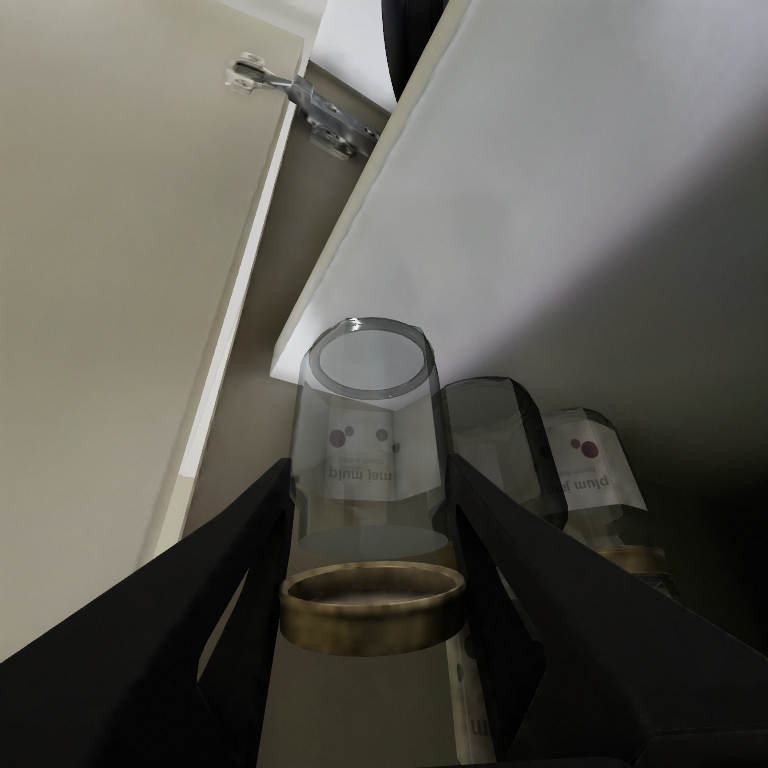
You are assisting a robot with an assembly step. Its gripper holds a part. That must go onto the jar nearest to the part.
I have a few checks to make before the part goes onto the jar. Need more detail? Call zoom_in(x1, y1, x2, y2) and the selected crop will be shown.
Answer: zoom_in(240, 440, 530, 730)
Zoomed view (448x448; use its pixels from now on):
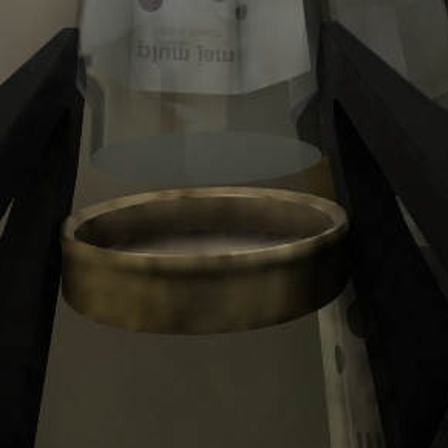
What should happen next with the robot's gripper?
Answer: Tilt the part's tail end 19.8° towards the camera, pivoting on its leading end. Then push it straight on.
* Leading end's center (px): [204, 213]
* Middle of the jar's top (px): [206, 162]
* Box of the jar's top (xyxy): [89, 131, 322, 184]
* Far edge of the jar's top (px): [206, 184]
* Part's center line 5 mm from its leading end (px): [205, 246]
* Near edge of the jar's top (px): [206, 131]
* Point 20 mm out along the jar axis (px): [207, 295]
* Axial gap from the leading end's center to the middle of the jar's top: 8 mm
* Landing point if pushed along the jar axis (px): [204, 161]
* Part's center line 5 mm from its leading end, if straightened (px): [205, 247]
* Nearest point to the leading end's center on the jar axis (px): [206, 213]
